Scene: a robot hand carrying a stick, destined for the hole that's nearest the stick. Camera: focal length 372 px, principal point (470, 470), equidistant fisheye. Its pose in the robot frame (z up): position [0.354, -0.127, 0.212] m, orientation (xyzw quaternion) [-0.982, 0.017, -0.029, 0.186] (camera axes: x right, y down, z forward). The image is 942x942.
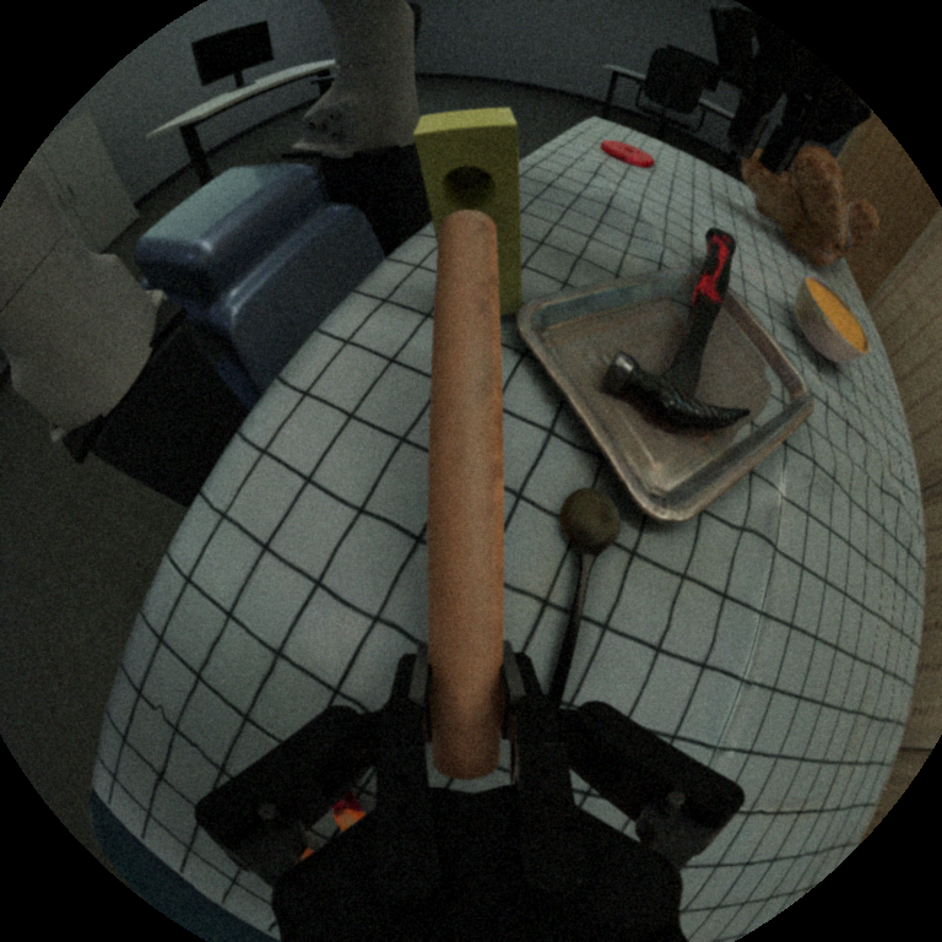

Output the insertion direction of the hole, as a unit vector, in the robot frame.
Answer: [0.04, 1.00, 0.00]
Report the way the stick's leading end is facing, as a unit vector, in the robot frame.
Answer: [0.04, 0.97, 0.22]
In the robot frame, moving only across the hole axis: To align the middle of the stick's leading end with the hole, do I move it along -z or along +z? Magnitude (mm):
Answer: 9 mm +z
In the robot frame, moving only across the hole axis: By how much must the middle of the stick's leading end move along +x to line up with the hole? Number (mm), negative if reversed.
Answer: 0
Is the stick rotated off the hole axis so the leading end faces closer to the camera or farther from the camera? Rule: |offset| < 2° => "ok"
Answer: closer
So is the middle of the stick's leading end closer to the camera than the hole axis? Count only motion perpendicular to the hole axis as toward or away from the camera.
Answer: no
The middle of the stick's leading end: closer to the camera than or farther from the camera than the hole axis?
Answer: farther
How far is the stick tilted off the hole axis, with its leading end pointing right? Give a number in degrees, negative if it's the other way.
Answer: 0
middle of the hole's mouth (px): (468, 189)
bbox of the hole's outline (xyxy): [440, 165, 495, 211]
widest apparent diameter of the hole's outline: 55 px
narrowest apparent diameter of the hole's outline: 45 px
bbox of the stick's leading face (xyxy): [439, 208, 496, 246]
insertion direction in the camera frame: [0.00, -0.93, 0.37]
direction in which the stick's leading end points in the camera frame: [0.00, -0.99, 0.15]
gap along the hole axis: 29 mm
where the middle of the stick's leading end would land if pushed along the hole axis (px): (467, 203)
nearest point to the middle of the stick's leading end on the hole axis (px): (468, 213)
